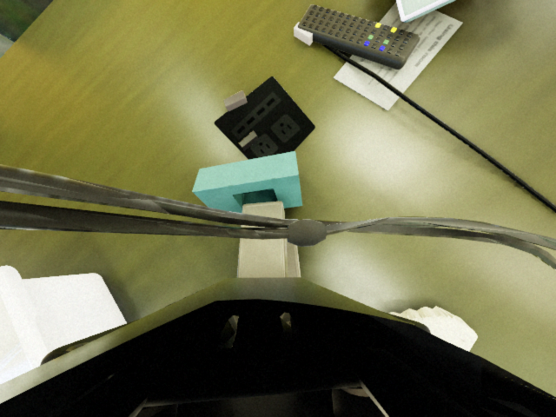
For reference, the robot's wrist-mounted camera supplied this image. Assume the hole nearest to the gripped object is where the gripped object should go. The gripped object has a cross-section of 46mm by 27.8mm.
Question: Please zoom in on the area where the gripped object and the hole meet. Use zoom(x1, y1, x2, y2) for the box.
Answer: zoom(190, 160, 330, 300)
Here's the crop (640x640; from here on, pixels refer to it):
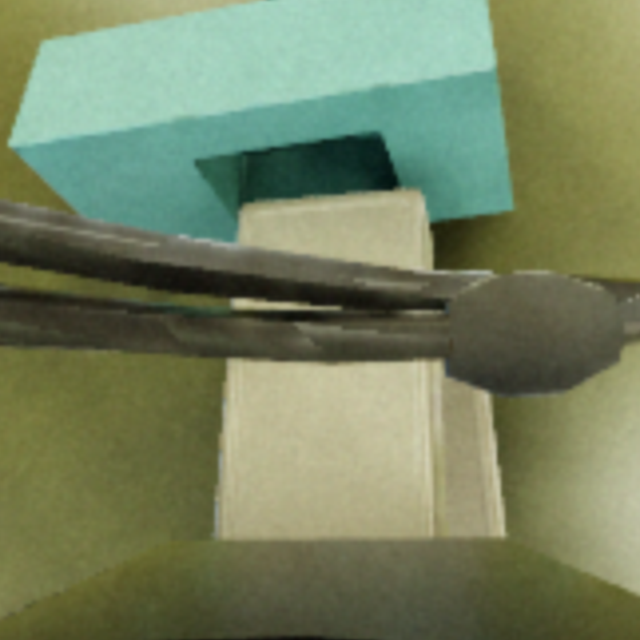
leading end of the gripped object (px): (340, 218)
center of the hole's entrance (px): (302, 181)
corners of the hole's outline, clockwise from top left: (190, 159), (381, 130), (405, 200), (236, 223)
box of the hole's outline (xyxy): [190, 130, 405, 223]
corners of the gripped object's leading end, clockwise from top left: (239, 201), (421, 185), (431, 234), (270, 247)
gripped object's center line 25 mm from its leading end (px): (339, 308)
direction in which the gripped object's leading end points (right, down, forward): [-0.03, -0.89, 0.45]
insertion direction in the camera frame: [-0.03, -0.84, 0.54]
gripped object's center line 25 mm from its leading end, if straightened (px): (339, 304)
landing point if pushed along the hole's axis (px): (340, 197)

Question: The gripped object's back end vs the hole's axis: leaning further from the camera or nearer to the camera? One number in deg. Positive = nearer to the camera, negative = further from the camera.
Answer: -6

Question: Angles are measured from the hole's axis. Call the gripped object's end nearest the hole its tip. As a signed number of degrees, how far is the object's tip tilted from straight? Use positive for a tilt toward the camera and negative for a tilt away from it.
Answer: +6°

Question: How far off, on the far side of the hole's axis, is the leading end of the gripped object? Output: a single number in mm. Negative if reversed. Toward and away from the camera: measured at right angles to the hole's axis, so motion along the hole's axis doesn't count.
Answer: 7

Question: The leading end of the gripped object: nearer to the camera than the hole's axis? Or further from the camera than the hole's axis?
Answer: further

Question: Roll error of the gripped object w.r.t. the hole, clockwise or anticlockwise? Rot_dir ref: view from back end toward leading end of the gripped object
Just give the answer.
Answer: clockwise

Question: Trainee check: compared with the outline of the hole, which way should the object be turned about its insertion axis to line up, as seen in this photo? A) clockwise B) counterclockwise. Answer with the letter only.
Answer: B

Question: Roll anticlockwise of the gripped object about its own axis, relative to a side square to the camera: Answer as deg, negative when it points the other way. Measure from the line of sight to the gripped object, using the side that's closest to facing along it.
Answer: 11

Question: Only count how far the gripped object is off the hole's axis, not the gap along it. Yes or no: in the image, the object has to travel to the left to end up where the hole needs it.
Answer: Yes

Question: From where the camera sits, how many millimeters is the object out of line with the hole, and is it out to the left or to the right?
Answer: 10 mm, to the right

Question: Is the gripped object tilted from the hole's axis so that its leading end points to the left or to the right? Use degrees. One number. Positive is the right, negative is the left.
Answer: 0
